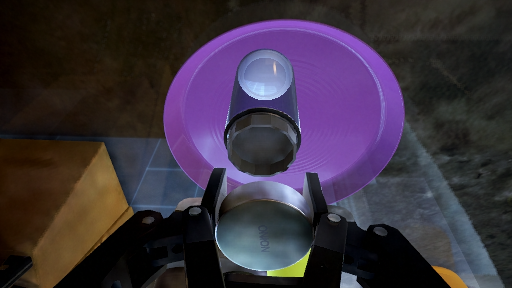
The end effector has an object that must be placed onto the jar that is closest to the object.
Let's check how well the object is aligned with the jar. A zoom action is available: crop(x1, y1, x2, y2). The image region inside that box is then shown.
crop(150, 78, 360, 288)
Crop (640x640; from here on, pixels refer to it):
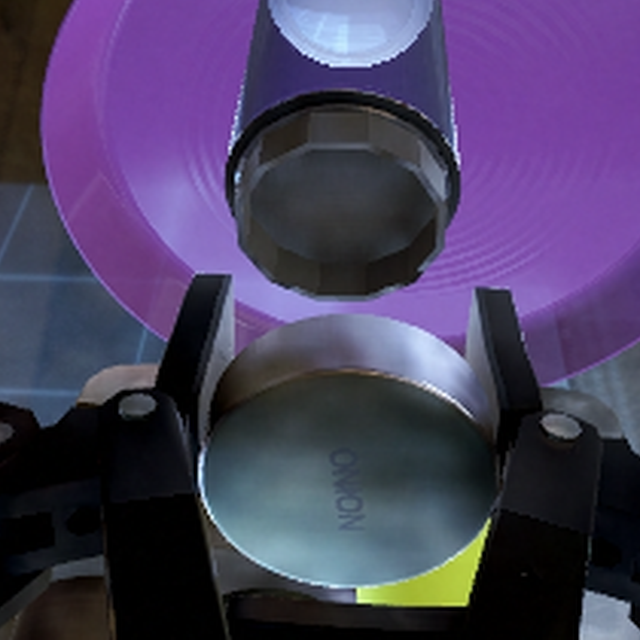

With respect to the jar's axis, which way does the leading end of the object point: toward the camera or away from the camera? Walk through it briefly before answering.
If it were straight, the object would be seen about 53° from end-on
It's seen about 42° from end-on
Its tail end leans 53 - 42 = 11° toward the camera, so its leading end points away from the camera
Answer: Away

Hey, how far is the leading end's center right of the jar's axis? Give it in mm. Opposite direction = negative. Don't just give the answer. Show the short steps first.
Leading end at [349, 427], jar at [340, 227]
Gap along the axis ≈ 33.7 mm
Pushed straight on, it lands at [353, 275]
Its miss has a component of 14.9 px right
Scale that way ≈ 5.62 px/mm
Offset = 14.9 / 5.62 = 2.7 mm
Answer: 2.7

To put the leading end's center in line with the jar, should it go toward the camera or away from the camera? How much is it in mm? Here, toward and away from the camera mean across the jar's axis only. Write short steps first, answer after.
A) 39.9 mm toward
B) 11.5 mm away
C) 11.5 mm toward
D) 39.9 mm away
Leading end at [349, 427], jar at [340, 227]
Gap along the axis ≈ 33.7 mm
Pushed straight on, it lands at [353, 275]
Its miss has a component of 47.7 px away from the camera
Scale that way ≈ 4.14 px/mm
Offset = 47.7 / 4.14 = 11.5 mm
Answer: C
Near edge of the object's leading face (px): [353, 312]
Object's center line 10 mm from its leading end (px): [348, 474]
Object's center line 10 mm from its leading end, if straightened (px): [347, 483]
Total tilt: 11 degrees
